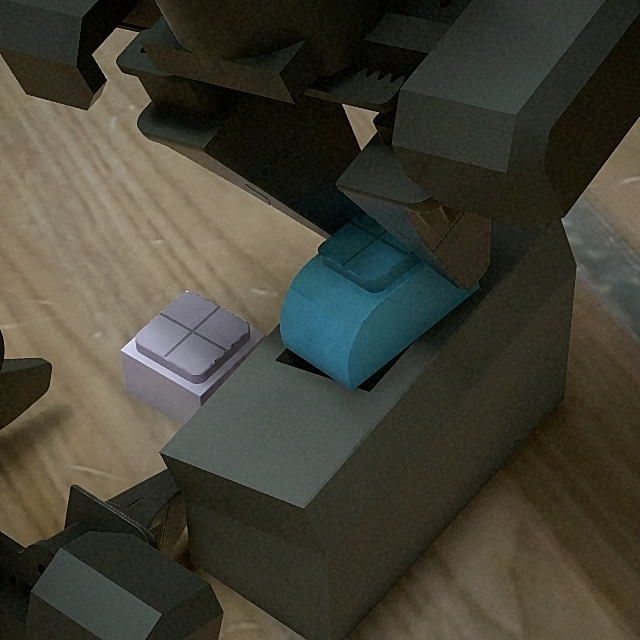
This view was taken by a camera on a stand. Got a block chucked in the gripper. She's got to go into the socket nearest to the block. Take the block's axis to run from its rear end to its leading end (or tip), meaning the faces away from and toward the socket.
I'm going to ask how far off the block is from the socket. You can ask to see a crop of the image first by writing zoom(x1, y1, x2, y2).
zoom(220, 180, 590, 550)
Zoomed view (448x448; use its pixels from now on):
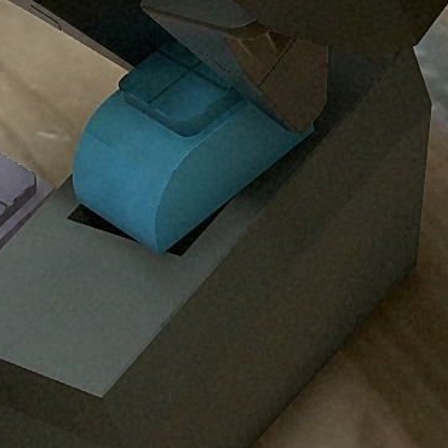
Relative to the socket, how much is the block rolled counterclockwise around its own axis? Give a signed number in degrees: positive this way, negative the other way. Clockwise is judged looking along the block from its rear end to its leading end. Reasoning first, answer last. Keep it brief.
Across its leading end, its midline runs from [118, 228] to [271, 105]
Matched to the socket, that would run from [133, 236] to [255, 98]
So it's rolled about 13° clockwise
Answer: -13
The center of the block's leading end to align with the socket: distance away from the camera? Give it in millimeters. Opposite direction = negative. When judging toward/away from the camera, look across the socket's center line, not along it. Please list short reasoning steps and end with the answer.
Leading end at [195, 166], socket at [190, 162]
Gap along the axis ≈ 1.0 mm
Pushed straight in, it lands at [197, 169]
Its miss has a component of 8.6 px toward the camera
Scale that way ≈ 2.71 px/mm
Offset = 8.6 / 2.71 = 3.2 mm
Answer: 3.2
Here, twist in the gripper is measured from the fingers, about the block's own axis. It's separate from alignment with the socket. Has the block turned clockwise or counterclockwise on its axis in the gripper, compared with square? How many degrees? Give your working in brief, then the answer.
Across its leading end, its midline runs from [118, 228] to [271, 105]
Square in the fingers, that would run from [133, 236] to [256, 98]
So it's rolled about 12° clockwise
Answer: Clockwise, 12 degrees
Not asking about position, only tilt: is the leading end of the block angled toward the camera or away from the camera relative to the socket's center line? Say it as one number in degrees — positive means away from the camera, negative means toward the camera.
1
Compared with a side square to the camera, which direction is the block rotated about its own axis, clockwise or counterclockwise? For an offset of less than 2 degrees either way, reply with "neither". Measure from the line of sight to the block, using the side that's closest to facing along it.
Counterclockwise
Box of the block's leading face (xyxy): [77, 81, 315, 256]
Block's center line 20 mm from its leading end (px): [169, 102]
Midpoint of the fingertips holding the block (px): [239, 102]
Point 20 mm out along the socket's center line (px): [163, 98]
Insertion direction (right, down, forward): [0.32, 0.72, 0.61]
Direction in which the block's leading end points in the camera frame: [0.31, 0.71, 0.63]
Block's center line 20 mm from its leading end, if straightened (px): [168, 101]
